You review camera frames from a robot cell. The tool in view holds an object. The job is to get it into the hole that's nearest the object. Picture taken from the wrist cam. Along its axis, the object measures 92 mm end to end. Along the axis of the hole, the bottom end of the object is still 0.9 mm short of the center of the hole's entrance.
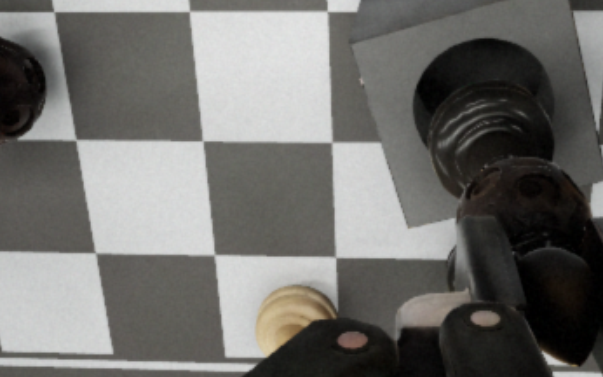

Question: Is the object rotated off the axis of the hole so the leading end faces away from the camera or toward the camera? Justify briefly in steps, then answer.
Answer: If it were straight, the object would be seen about 22° from end-on
It's seen about 25° from end-on
Its back end leans 25 - 22 = 3° away from the camera, so its leading end points toward the camera
=> Toward
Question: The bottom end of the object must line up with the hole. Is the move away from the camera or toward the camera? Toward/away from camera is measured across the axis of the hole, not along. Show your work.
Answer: Leading end at (485, 135), hole at (483, 108)
Gap along the axis ≈ 0.9 mm
Pushed straight in, it lands at (485, 134)
Its miss has a component of 25.2 px away from the camera
Scale that way ≈ 3.91 px/mm
Offset = 25.2 / 3.91 = 6.4 mm
=> Toward
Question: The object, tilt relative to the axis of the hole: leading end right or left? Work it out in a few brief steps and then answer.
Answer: Leading end at (485, 135)
50 mm back along its center line: (524, 237)
If it were straight, that would be at (500, 231)
The difference has a component of 23.2 px right
At about 5.24 px/mm, that's 23.2 / 5.24 = 4.4 mm
Its back end leans asin(4.4 / 50) = 5° that way, so its leading end points left
=> Left
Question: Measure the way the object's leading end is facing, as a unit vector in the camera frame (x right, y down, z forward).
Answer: [-0.03, -0.49, 0.87]
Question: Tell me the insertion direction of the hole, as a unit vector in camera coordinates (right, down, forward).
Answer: [0.07, -0.47, 0.88]
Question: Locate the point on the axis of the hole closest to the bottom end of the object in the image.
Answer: (483, 110)
